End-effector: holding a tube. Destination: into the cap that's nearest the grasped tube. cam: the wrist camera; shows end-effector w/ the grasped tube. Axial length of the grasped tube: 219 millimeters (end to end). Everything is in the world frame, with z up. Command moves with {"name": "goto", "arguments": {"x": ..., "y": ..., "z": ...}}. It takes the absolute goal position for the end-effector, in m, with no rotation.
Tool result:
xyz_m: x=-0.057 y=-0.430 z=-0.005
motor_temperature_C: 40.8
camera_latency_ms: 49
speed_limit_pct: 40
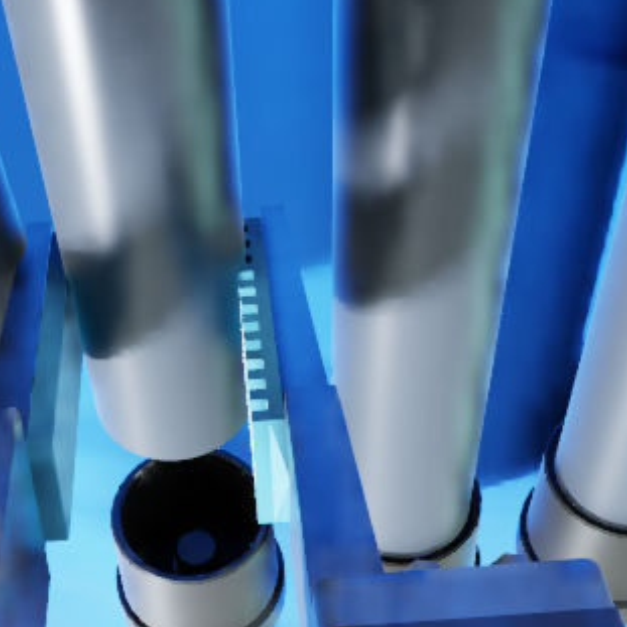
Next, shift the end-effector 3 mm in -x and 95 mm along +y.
{"name": "goto", "arguments": {"x": -0.060, "y": -0.335, "z": -0.005}}
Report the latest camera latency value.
49 ms
